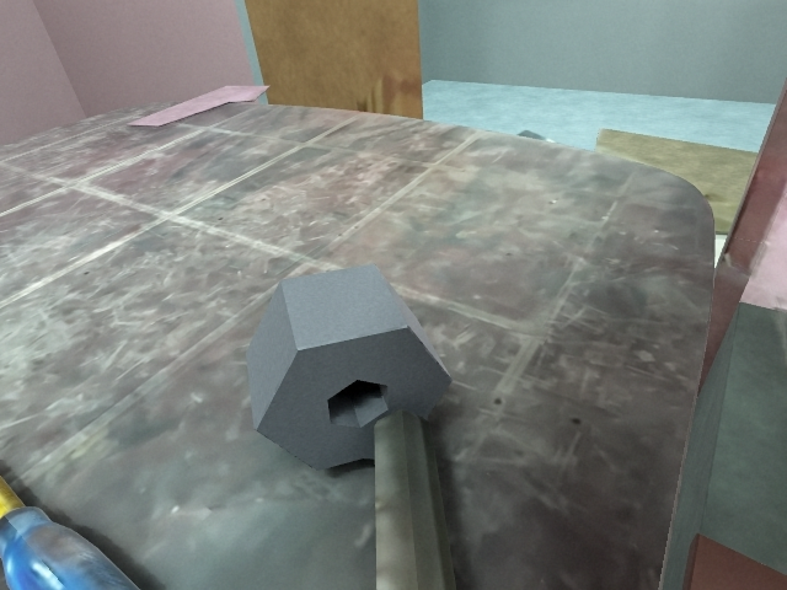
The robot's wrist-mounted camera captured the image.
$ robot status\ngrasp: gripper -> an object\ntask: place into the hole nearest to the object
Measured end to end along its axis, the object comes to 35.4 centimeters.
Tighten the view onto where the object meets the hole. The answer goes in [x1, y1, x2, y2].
[240, 300, 500, 560]
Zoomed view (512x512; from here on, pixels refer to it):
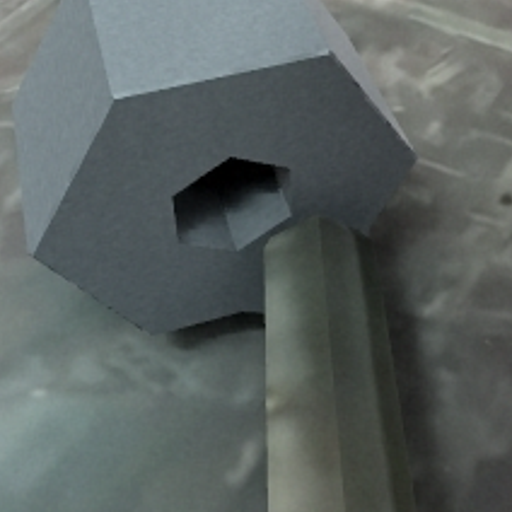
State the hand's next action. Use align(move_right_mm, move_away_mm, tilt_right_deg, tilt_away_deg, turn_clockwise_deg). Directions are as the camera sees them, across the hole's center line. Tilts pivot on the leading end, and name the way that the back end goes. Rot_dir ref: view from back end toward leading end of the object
align(-10.6, -17.6, 13, 11, 0)
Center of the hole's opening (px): [234, 206]
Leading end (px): [318, 256]
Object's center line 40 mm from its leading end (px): [335, 454]
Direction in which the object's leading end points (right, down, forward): [-0.05, -0.46, 0.88]
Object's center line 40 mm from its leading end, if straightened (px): [404, 463]
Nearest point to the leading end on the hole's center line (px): [238, 220]
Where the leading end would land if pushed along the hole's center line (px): [312, 243]
